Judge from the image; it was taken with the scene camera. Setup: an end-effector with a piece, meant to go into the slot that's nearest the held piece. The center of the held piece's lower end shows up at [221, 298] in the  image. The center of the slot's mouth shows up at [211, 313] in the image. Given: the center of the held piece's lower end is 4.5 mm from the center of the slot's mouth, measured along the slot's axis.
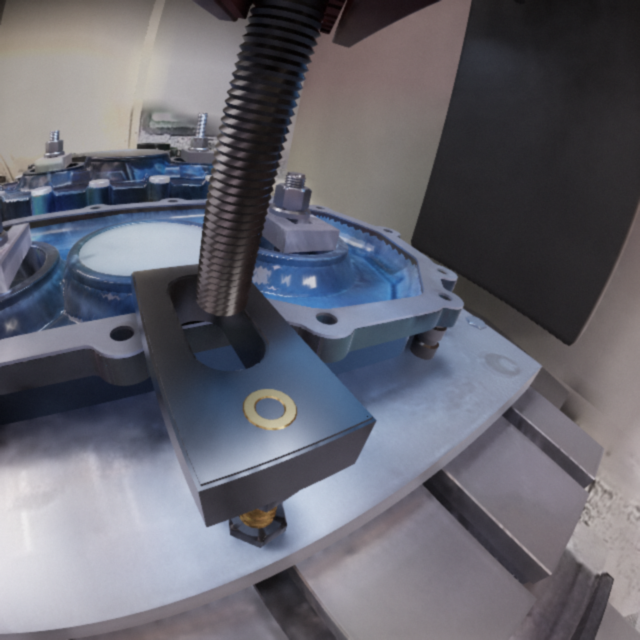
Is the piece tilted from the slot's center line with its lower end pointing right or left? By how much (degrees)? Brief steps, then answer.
Lower end at [221, 298]
50 mm back along its center line: [257, 115]
If it were straight, that would be at [241, 111]
The difference has a component of 14.7 px right
At about 4.53 px/mm, that's 14.7 / 4.53 = 3.2 mm
Its upper end leans asin(3.2 / 50) = 4° that way, so its lower end points left
Final answer: 4° left
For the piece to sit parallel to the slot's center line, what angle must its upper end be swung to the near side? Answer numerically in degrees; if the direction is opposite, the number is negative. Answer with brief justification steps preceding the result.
If it were straight, the piece would be seen about 60° from end-on
It's seen about 50° from end-on
Its upper end leans 60 - 50 = 10° to the near side, so its lower end points to the far side
Final answer: -10
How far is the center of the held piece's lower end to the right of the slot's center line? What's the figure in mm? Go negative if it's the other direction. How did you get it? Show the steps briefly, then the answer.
Lower end at [221, 298], slot at [211, 313]
Gap along the axis ≈ 4.5 mm
Pushed straight in, it lands at [221, 311]
Its miss has a component of 9.6 px right
Scale that way ≈ 3.44 px/mm
Offset = 9.6 / 3.44 = 2.8 mm
Final answer: +2.8
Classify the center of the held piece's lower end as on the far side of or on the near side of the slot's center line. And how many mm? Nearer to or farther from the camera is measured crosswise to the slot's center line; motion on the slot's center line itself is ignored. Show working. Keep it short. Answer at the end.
Lower end at [221, 298], slot at [211, 313]
Gap along the axis ≈ 4.5 mm
Pushed straight in, it lands at [221, 311]
Its miss has a component of 2.4 px to the far side
Scale that way ≈ 1.87 px/mm
Offset = 2.4 / 1.87 = 1.3 mm
Final answer: 1.3 mm to the far side
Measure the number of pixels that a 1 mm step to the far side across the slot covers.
1.9
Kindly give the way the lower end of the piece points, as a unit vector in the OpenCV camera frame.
[-0.30, 0.72, 0.63]
